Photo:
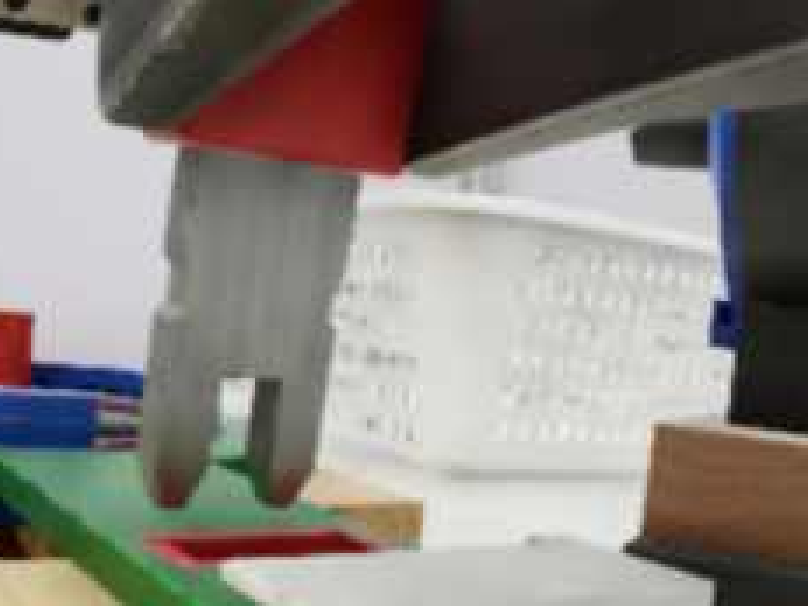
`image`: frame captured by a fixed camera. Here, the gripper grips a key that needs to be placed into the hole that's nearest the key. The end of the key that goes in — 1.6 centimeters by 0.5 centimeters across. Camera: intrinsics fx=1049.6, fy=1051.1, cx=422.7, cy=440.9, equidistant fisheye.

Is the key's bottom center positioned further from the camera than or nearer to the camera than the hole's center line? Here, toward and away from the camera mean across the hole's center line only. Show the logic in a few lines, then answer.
Bottom at (221, 505), hole at (276, 546)
Gap along the axis ≈ 2.5 mm
Pushed straight in, it lands at (219, 532)
Its miss has a component of 9.9 px further from the camera
Scale that way ≈ 2.45 px/mm
Offset = 9.9 / 2.45 = 4.0 mm
Final answer: further
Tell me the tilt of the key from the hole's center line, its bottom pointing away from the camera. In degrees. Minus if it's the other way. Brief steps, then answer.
If it were straight, the key would be seen about 79° from end-on
It's seen about 73° from end-on
Its tail end leans 79 - 73 = 6° nearer to the camera, so its bottom points further from the camera
Final answer: 6
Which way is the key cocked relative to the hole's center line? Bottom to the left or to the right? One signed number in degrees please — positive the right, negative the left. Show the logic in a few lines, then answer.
Bottom at (221, 505)
30 mm back along its center line: (270, 174)
If it were straight, that would be at (250, 174)
The difference has a component of 20.1 px to the right
At about 11.31 px/mm, that's 20.1 / 11.31 = 1.8 mm
Its tail end leans asin(1.8 / 30) = 3° that way, so its bottom points to the left
Final answer: -3
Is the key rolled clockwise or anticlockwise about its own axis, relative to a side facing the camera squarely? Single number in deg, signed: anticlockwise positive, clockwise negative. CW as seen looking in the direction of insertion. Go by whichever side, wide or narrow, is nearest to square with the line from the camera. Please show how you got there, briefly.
Across its bottom, its midline runs from (148, 506) to (290, 504)
Square to the camera, that would run from (143, 494) to (299, 515)
So it's rolled about 26° anticlockwise
Final answer: 26
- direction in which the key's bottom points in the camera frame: [-0.17, 0.96, 0.21]
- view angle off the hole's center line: 77 degrees
